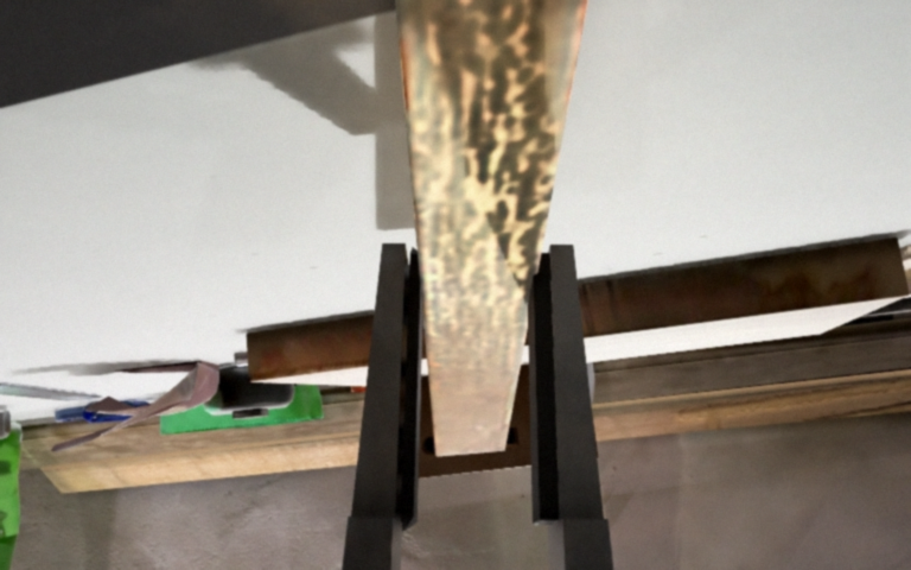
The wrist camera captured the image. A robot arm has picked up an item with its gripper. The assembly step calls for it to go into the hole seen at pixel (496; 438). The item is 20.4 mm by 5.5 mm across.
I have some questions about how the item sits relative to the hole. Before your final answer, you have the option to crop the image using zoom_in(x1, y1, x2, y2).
zoom_in(350, 300, 620, 570)
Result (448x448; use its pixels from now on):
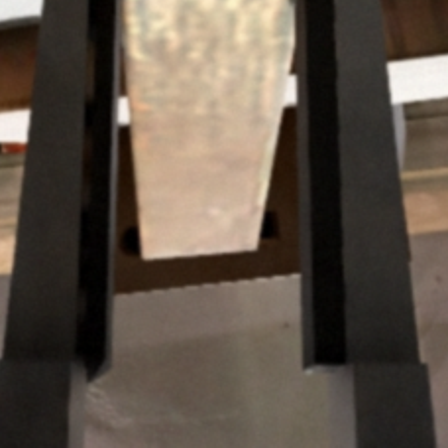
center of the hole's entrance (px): [242, 229]
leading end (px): [198, 240]
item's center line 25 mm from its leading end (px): [200, 193]
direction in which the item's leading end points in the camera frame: [0.00, 0.48, 0.88]
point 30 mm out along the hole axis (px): [246, 232]
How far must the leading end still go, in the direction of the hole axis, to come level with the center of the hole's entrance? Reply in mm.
Unclear from nearly end-on: probably 212 to 258 mm. A side view would help.
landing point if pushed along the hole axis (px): [194, 218]
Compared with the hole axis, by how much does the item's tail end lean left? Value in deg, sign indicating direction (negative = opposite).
-1
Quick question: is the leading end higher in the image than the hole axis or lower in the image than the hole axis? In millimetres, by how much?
4 mm higher
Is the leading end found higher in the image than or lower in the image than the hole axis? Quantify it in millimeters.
4 mm higher
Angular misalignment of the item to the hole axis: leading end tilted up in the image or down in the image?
down
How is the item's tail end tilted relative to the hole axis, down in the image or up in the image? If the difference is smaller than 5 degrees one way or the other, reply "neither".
up
